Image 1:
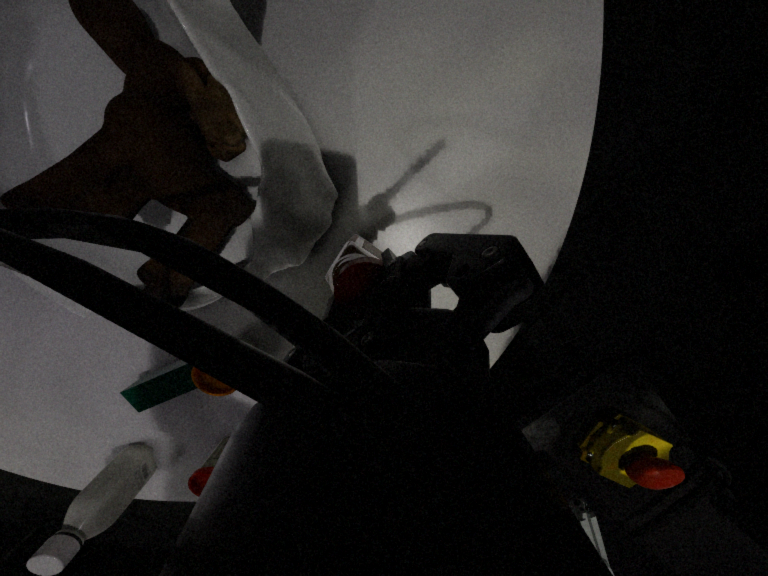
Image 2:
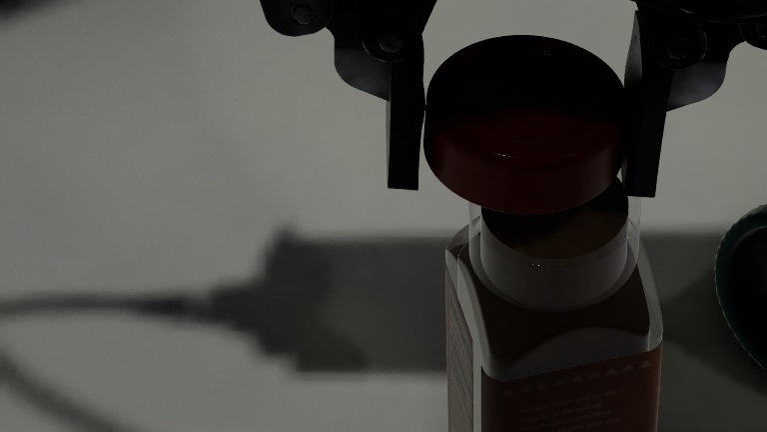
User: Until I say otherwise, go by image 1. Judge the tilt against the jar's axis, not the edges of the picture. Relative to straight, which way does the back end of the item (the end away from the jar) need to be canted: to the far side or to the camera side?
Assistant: Camera side

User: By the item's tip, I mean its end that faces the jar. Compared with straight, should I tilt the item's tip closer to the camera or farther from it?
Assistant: Farther from the camera.

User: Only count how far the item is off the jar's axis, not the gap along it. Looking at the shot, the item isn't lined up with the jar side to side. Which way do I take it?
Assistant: Left

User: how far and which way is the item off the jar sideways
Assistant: 9.9 mm right

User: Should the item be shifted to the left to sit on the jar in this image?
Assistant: Yes
